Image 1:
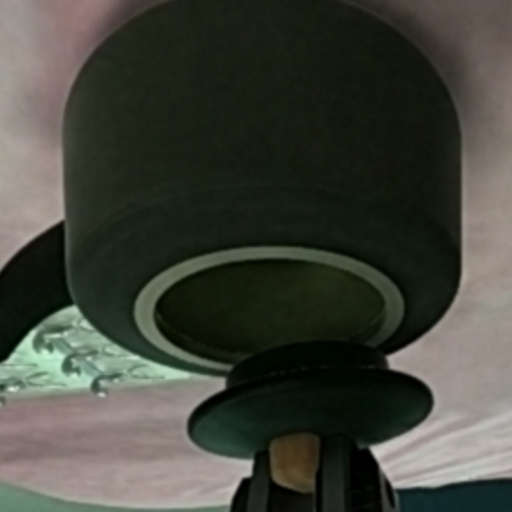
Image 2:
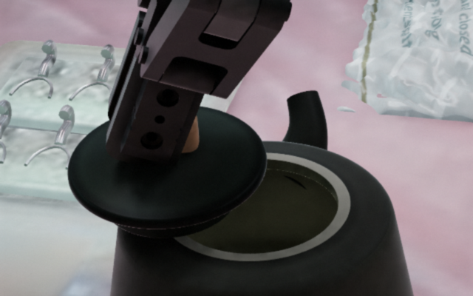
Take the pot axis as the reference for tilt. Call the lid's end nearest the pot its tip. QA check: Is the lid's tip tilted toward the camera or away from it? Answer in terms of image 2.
The tip is tilted 3.2° away from the camera.
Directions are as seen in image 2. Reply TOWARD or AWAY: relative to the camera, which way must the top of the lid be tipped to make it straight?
AWAY
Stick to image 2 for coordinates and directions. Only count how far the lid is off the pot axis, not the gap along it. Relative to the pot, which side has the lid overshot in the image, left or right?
Left
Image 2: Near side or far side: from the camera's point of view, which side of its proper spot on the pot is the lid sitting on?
Far side
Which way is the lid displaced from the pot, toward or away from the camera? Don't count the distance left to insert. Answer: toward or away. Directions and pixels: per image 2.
away
